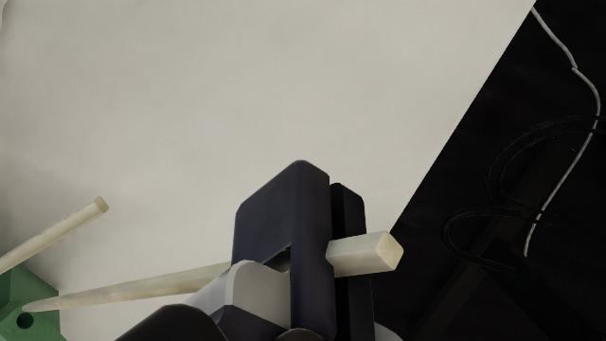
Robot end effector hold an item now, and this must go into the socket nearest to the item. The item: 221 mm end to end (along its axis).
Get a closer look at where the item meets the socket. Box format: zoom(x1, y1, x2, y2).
zoom(0, 241, 100, 341)
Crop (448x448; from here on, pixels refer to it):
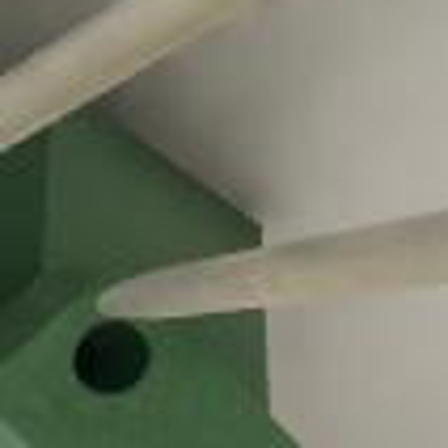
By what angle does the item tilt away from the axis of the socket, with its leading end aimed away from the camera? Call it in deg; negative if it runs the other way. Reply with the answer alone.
1
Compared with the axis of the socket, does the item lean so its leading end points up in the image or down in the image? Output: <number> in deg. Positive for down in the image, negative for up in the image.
0
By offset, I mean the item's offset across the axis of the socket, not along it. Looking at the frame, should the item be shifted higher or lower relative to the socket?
Lower
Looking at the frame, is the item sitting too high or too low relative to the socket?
Too high
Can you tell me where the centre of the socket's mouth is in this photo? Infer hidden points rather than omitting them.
(112,358)
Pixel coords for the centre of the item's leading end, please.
(107,302)
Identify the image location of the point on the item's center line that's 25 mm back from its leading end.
(180,290)
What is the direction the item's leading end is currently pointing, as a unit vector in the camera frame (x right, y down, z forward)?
[-0.60, 0.21, 0.77]
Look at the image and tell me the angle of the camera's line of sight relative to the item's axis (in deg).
14
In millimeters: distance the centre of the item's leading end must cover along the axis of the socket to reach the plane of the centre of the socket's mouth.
0 mm
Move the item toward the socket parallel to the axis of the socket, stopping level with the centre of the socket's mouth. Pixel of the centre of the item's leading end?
(106,302)
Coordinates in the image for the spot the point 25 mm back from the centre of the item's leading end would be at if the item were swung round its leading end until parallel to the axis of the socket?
(187,288)
